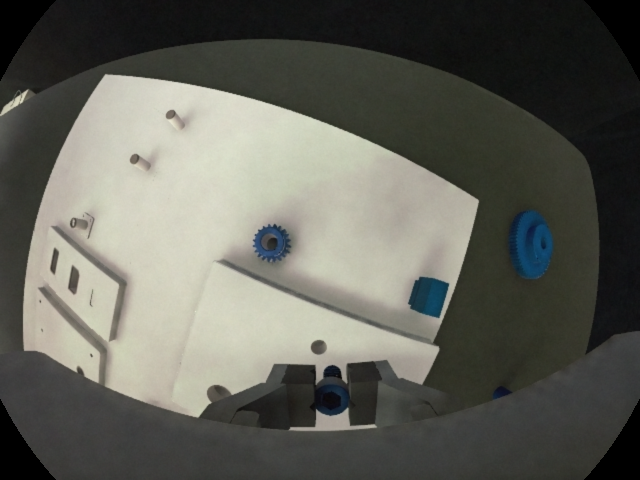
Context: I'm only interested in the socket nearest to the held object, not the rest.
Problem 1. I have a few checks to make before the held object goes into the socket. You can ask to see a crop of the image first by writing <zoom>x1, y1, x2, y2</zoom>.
<zoom>270, 320, 390, 440</zoom>
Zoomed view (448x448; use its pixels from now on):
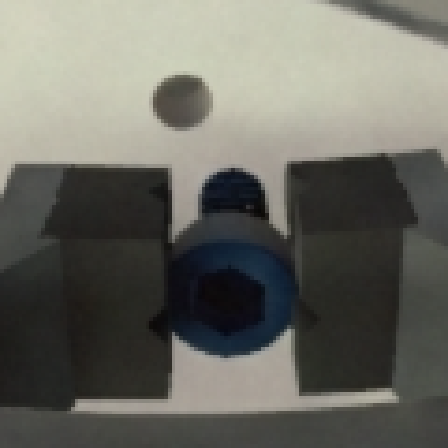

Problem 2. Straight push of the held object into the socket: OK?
Not yet. Swing the held object's rear end 6 deg right and 7 deg farther from the camera, pivoting on its leading end. Shift the held object 4 mm left and 1 mm closer to the camera. Then slide it straight in.

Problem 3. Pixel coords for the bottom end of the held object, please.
(232, 197)

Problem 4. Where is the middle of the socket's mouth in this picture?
(182, 102)

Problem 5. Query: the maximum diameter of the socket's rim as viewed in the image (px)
60

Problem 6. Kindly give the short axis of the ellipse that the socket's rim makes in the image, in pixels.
53

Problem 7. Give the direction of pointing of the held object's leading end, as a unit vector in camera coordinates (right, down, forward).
[0.06, 0.18, 0.98]

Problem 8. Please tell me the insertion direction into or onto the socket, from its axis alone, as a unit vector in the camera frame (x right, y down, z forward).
[-0.07, 0.08, 0.99]

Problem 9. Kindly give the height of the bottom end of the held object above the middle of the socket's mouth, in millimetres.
34

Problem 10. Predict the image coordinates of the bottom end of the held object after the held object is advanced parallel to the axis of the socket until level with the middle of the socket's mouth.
(207, 101)
